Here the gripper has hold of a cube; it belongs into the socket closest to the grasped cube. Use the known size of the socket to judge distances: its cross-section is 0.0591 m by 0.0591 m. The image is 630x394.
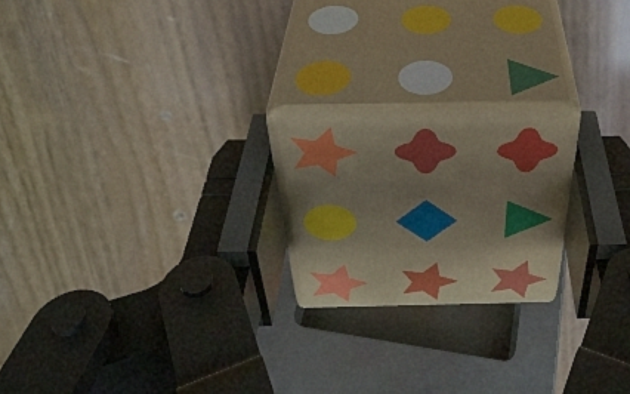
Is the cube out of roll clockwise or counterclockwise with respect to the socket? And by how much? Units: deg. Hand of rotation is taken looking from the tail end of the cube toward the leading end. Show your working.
Across its leading end, its midline runs from (312, 212) to (541, 208)
Matched to the socket, that would run from (316, 198) to (542, 223)
So it's rolled about 10° counterclockwise
Answer: counterclockwise, 10°
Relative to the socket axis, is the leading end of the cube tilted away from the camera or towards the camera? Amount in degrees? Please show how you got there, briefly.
Leading end at (428, 210)
50 mm back along its center line: (426, 49)
If it were straight, that would be at (438, 125)
The difference has a component of 83.7 px away from the camera
At about 4.35 px/mm, that's 83.7 / 4.35 = 19.2 mm
Its tail end leans asin(19.2 / 50) = 23° that way, so its leading end points towards the camera
Answer: towards, 23°
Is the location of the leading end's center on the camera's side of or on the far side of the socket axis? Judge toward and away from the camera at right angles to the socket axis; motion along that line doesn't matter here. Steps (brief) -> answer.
Leading end at (428, 210), socket at (423, 234)
Gap along the axis ≈ 28.7 mm
Pushed straight in, it lands at (424, 244)
Its miss has a component of 10.1 px towards the camera
Scale that way ≈ 3.53 px/mm
Offset = 10.1 / 3.53 = 2.9 mm
Answer: camera's side
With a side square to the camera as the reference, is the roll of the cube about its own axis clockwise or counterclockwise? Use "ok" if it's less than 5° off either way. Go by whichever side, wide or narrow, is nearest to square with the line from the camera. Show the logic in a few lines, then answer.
Across its leading end, its midline runs from (312, 212) to (541, 208)
Square to the camera, that would run from (312, 213) to (541, 207)
So it's rolled about 1° clockwise
Answer: ok
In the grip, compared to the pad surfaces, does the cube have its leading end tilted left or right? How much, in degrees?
0°
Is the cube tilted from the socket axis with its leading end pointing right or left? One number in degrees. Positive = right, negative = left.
5
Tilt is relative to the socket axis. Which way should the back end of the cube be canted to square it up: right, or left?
It should be canted right.
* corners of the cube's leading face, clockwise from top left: (325, 133), (530, 131), (555, 305), (297, 311)
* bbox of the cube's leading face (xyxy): [297, 131, 555, 311]
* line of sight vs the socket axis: 17°
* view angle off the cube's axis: 42°
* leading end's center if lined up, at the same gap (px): (427, 199)
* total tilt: 23°
